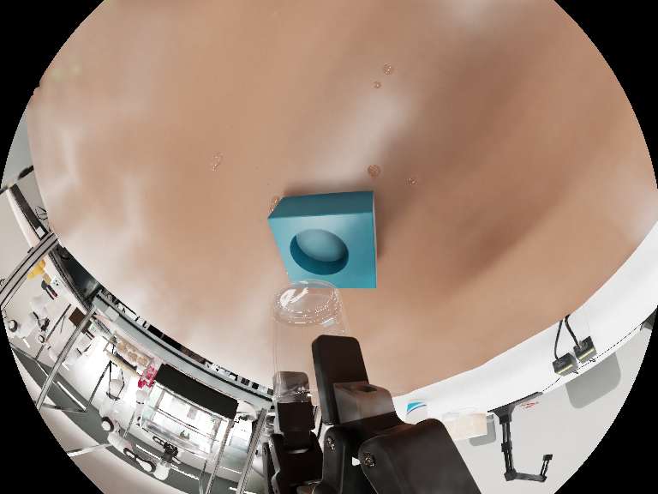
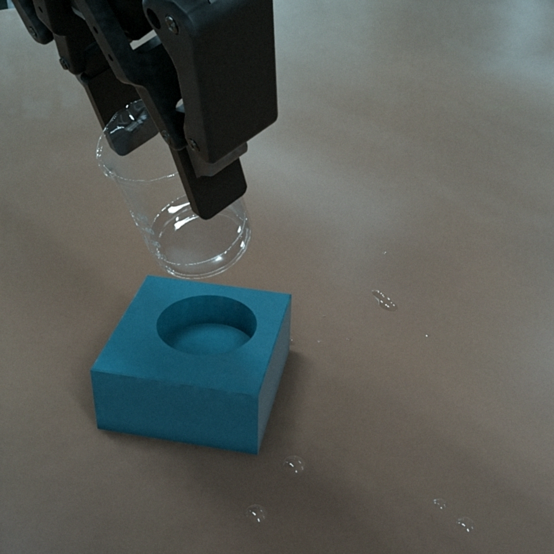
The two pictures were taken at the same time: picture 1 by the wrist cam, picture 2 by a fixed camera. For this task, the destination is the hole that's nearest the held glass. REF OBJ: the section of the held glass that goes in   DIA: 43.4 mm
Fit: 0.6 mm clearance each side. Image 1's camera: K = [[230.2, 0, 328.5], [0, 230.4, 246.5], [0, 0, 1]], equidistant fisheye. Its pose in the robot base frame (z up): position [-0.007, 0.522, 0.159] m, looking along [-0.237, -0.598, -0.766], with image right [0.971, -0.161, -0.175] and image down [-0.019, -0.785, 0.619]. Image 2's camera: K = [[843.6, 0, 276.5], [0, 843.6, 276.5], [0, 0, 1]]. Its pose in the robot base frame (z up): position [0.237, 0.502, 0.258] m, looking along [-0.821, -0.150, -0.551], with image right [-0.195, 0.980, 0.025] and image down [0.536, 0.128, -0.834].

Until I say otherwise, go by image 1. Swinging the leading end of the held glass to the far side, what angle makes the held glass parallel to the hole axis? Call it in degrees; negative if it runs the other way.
1

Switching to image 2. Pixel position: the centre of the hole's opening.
[206, 323]

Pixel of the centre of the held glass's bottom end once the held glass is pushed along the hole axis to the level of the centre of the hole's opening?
[206, 323]

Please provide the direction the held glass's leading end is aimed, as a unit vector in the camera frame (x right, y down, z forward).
[0.21, 0.62, 0.75]

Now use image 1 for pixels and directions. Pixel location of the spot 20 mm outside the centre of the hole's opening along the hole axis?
[312, 272]

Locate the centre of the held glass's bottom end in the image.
[304, 296]

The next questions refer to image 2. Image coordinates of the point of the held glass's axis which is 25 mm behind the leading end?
[187, 202]

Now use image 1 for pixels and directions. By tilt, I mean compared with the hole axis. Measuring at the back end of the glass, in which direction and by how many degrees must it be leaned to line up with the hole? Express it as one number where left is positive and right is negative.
+22°

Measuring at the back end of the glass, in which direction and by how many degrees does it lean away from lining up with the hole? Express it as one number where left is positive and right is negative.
-22°

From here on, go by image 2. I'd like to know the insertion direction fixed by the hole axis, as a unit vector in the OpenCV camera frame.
[-0.02, 0.83, 0.55]

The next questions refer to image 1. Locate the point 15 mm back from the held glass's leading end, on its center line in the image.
[308, 318]

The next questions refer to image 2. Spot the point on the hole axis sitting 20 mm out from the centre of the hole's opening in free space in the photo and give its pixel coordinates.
[205, 286]

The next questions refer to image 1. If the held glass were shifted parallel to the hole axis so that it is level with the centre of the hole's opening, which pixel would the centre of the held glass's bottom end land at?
[318, 253]

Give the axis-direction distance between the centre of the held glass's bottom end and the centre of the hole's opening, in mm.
41.3 mm

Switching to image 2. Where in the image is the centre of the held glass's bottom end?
[204, 244]

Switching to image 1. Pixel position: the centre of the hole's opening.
[318, 253]

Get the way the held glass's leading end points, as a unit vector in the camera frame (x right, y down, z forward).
[-0.18, -0.71, 0.68]
